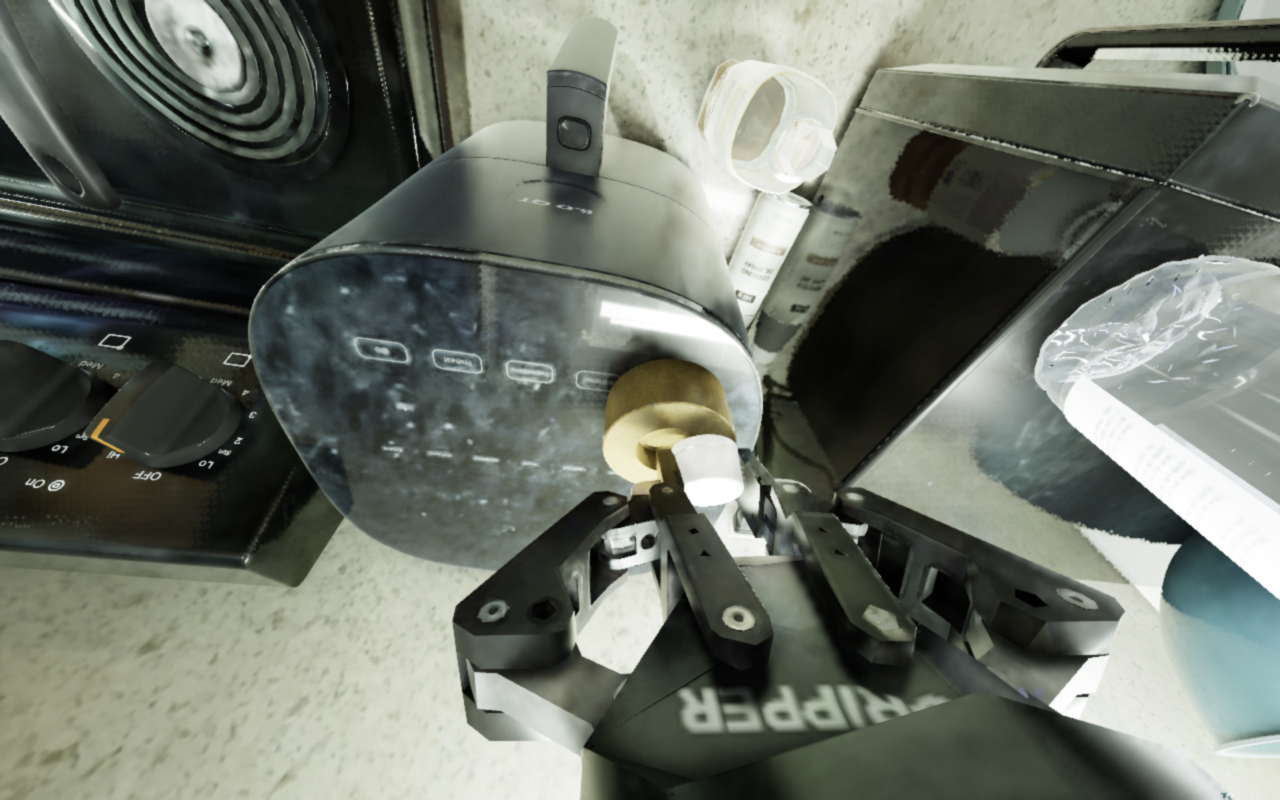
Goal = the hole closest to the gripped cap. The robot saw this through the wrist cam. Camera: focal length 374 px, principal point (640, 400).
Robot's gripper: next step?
Tilt the gripped cap's back end 10° to the near side, pivoting on its leading end. Shift the gripped cap 1.50 cm left and 0.27 cm to the far side. Then push it straight in.
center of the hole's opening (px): (669, 451)
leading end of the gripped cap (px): (703, 451)
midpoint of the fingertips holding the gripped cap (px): (701, 469)
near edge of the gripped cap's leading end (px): (702, 434)
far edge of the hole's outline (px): (672, 471)
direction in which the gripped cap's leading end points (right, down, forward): [-0.02, -0.80, 0.60]
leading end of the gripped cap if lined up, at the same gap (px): (669, 458)
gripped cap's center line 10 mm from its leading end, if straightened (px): (706, 470)
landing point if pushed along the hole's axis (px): (702, 444)
